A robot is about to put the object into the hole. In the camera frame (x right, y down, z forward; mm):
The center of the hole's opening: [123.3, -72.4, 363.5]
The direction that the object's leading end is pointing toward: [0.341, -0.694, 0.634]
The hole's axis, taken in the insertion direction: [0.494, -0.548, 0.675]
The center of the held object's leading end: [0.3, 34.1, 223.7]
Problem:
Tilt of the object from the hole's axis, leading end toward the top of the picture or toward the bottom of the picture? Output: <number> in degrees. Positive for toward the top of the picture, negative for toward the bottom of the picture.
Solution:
8

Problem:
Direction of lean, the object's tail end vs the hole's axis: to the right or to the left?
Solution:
right

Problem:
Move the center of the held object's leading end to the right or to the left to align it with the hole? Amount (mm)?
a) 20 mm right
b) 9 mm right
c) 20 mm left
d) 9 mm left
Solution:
a

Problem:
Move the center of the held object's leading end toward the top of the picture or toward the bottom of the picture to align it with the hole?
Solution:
down
